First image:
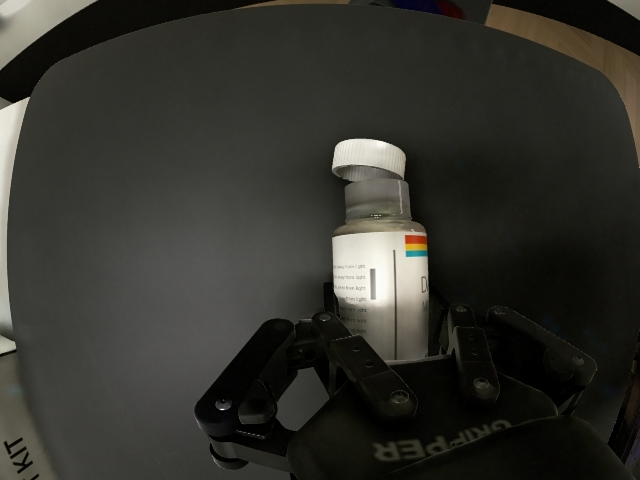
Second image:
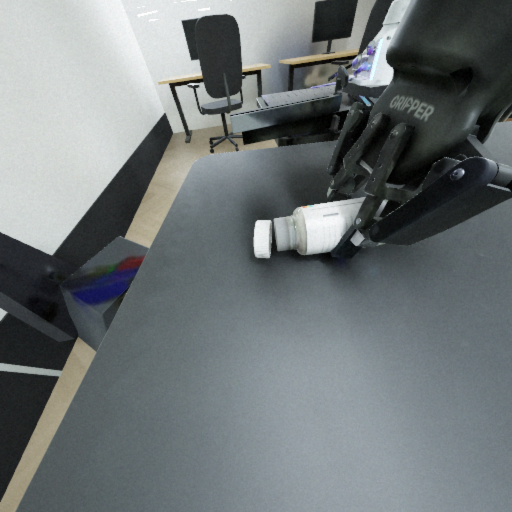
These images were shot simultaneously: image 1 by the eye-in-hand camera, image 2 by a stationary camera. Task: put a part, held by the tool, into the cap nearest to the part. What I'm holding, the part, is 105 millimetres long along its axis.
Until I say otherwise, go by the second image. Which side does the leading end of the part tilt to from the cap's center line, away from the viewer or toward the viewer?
Toward
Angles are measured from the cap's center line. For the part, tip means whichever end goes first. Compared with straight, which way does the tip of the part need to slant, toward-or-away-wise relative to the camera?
Away from the camera
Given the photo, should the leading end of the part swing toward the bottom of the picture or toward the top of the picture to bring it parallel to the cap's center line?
Up
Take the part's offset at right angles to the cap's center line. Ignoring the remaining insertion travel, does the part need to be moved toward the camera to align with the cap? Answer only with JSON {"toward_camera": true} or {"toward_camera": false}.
{"toward_camera": true}
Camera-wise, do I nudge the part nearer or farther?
nearer
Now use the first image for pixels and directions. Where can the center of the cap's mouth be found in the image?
x=367, y=176
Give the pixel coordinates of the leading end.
x=376, y=187
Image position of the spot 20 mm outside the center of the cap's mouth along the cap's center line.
x=362, y=211
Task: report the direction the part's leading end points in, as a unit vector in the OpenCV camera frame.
[-0.03, -1.00, 0.08]
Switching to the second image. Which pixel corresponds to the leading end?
x=275, y=235
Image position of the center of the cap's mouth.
x=270, y=239
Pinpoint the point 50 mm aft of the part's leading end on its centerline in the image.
x=323, y=228
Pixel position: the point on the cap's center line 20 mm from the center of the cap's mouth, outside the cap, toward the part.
x=289, y=239
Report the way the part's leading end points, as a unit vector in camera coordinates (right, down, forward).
[-0.99, 0.13, 0.08]
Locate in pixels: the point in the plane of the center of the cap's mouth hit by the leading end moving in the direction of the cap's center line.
x=270, y=235
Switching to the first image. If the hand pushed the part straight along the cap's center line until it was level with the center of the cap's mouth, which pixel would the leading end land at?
x=377, y=177
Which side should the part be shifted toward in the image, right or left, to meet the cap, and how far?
Left, 5.7 mm
